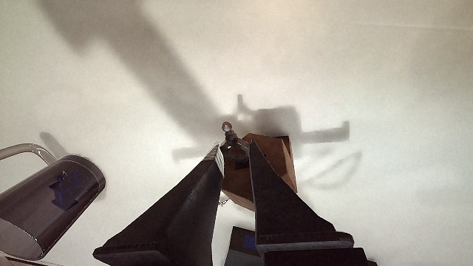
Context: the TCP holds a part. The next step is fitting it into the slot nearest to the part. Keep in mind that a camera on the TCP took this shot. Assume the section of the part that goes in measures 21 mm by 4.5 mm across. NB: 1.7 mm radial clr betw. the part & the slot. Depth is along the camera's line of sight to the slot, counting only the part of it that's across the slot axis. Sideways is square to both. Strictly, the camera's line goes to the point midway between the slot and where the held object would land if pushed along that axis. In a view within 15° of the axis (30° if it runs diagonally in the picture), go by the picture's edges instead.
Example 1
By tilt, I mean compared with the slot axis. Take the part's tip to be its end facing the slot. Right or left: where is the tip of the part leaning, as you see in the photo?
left
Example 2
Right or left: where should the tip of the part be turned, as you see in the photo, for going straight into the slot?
right
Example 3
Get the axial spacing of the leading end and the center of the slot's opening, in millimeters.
7 mm
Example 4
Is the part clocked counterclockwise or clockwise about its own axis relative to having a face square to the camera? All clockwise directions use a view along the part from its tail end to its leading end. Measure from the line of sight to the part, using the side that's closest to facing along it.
Clockwise
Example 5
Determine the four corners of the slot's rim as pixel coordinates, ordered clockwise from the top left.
(234, 161), (265, 153), (266, 163), (234, 170)
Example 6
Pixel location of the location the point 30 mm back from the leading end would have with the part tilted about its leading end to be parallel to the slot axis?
(220, 133)
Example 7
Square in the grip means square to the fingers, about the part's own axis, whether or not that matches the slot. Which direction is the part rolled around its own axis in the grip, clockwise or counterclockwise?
Clockwise
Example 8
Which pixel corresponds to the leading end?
(240, 159)
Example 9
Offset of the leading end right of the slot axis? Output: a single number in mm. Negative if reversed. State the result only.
-4
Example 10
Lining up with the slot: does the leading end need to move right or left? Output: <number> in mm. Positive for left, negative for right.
-4
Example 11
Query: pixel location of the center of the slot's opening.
(250, 162)
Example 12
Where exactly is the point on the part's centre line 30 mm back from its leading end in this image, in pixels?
(228, 130)
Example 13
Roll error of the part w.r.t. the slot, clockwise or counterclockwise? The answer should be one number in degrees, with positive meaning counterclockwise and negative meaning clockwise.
-13
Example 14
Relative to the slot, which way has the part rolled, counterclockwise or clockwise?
Clockwise
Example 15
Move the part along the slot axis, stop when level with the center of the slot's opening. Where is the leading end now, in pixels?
(244, 164)
